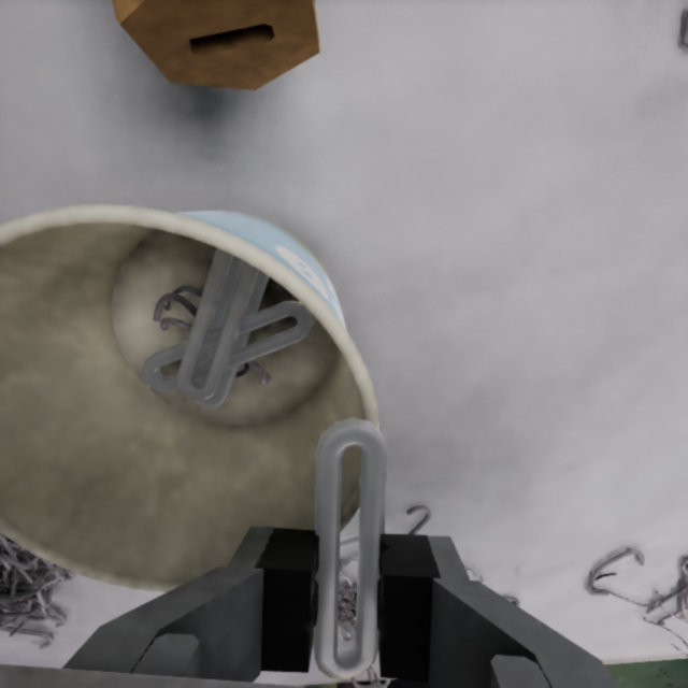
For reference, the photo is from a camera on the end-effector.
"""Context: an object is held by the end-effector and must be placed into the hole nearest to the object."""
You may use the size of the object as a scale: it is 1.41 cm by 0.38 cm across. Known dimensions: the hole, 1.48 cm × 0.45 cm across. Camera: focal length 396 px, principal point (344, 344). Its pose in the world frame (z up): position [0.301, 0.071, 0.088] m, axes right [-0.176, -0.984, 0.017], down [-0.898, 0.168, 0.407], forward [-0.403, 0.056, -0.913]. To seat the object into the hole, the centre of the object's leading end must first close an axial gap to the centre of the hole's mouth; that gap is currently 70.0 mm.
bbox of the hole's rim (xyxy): [186, 24, 274, 54]
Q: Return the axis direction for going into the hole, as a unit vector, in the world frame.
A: [0.96, 0.00, -0.29]
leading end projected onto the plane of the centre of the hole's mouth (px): (283, 30)
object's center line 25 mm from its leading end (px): (349, 534)
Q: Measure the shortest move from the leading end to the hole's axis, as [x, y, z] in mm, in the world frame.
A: [0.1, 9.1, 0.3]
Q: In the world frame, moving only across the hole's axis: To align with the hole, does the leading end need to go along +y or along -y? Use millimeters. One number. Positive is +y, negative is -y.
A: +9.1
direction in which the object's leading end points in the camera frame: [0.02, -0.98, -0.19]
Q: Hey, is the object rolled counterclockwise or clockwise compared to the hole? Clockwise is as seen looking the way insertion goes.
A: clockwise
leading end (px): (353, 419)
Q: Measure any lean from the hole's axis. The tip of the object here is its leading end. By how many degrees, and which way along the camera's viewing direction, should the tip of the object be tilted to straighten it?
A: 5° away from the camera
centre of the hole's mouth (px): (231, 40)
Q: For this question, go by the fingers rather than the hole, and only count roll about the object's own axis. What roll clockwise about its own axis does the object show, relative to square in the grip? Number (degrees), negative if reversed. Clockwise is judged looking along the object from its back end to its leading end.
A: +11
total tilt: 12 degrees
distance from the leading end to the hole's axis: 9.1 mm
